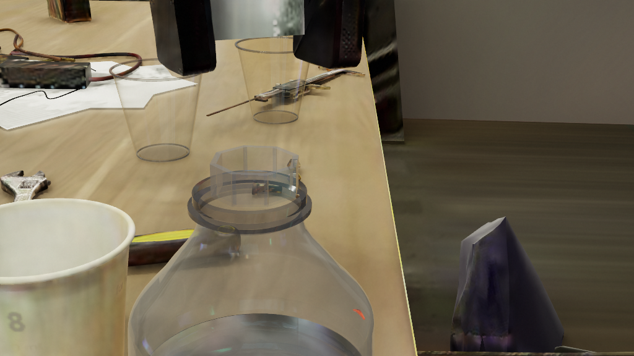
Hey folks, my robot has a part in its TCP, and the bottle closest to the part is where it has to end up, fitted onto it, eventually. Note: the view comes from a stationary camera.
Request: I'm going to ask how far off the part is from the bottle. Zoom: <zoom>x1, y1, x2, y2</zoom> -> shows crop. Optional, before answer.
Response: <zoom>130, 0, 410, 280</zoom>
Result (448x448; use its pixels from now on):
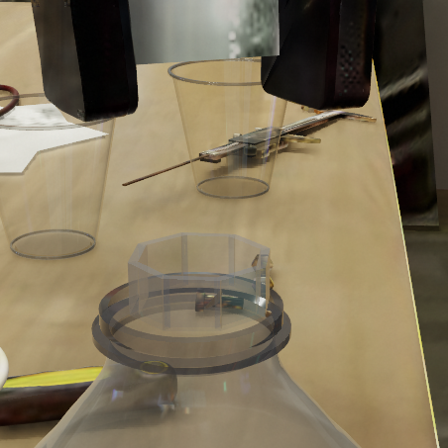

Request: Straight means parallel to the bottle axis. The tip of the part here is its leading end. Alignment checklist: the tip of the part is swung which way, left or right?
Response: right

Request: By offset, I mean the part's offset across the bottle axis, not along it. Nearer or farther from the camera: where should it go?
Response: nearer

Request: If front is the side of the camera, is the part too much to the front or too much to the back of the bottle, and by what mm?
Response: Too much to the back, 4 mm.

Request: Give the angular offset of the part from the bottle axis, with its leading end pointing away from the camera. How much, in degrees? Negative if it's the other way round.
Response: -11

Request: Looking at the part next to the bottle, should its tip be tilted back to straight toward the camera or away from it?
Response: Its tip should be tilted back away from the camera.

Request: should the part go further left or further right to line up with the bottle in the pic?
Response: further right

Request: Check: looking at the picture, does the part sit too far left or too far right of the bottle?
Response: Too far left
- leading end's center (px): (187, 61)
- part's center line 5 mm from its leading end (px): (184, 25)
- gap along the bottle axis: 28 mm
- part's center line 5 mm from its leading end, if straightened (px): (187, 25)
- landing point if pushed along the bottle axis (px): (190, 246)
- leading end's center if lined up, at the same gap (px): (197, 66)
